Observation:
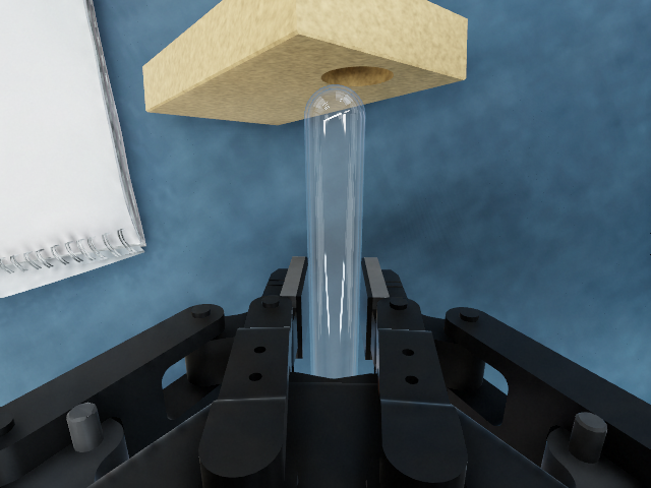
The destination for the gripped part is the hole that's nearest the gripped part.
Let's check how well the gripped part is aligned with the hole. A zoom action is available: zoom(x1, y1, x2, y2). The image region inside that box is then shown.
zoom(190, 10, 530, 350)
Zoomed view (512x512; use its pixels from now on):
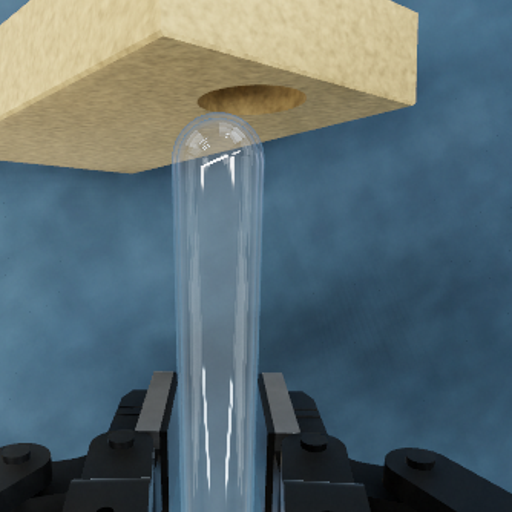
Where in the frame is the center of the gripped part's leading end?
(218, 112)
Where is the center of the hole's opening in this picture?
(251, 101)
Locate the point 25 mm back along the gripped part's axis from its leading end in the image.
(217, 234)
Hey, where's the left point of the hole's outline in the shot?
(197, 102)
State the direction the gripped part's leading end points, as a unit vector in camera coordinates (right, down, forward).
[-0.01, -0.92, -0.40]
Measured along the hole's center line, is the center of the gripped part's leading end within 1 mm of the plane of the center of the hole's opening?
Yes
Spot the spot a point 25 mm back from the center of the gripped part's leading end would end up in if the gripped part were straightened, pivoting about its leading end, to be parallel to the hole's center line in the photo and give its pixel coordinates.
(219, 237)
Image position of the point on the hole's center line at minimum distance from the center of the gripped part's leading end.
(251, 106)
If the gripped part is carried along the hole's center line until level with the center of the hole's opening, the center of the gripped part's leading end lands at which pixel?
(217, 107)
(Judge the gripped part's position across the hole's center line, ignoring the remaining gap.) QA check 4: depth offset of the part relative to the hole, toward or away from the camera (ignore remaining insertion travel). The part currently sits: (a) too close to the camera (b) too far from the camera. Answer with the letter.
b
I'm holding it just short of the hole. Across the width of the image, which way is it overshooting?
To the left.
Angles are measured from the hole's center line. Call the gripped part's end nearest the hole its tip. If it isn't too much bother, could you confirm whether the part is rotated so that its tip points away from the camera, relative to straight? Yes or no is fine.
No
